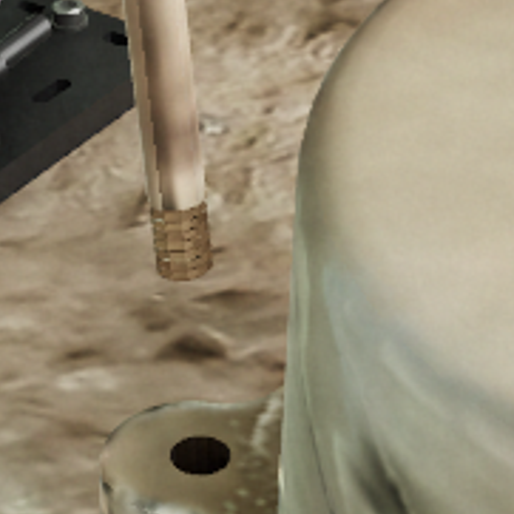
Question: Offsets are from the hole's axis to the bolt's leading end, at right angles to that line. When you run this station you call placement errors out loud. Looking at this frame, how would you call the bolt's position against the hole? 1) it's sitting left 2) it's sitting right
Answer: 1
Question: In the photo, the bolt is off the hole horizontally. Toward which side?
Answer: The left side
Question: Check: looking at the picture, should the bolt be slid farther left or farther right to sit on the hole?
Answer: Farther right
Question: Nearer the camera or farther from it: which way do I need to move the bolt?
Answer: Nearer the camera.
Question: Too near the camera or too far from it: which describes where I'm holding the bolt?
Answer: Too far from it.
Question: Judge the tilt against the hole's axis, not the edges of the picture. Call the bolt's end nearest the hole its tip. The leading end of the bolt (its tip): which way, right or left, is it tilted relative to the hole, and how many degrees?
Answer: Right, 6°
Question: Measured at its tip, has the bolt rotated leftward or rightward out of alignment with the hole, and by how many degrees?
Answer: Rightward, 6°
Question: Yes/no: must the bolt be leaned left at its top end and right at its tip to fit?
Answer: no
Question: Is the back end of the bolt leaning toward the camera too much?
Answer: No
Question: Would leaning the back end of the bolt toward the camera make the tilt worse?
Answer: No
